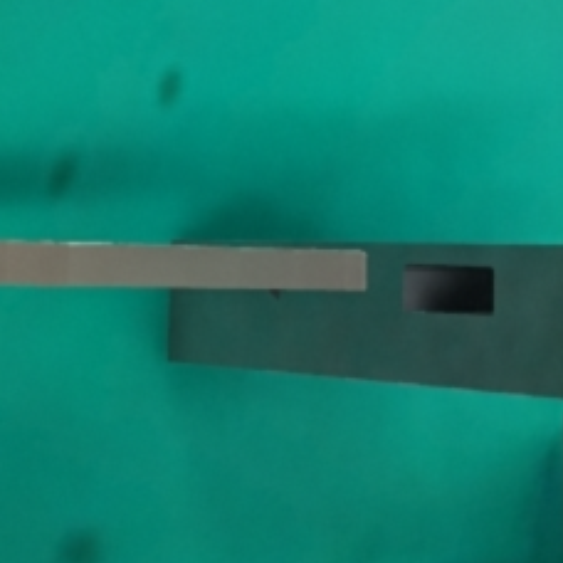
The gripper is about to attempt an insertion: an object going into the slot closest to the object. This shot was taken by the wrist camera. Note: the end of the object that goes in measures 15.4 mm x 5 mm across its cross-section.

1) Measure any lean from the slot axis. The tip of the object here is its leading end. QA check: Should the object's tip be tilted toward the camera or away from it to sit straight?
The tip should be tilted 14° away from the camera.
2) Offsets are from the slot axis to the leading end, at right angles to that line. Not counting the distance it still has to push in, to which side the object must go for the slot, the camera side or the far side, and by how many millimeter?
To the far side, 2.6 mm.
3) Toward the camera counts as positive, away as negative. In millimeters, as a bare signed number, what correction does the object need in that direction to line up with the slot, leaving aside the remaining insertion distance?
-2.6
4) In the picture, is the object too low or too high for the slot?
It's too high in the picture.
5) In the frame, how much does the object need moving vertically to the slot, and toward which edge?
2.3 mm, toward the bottom edge
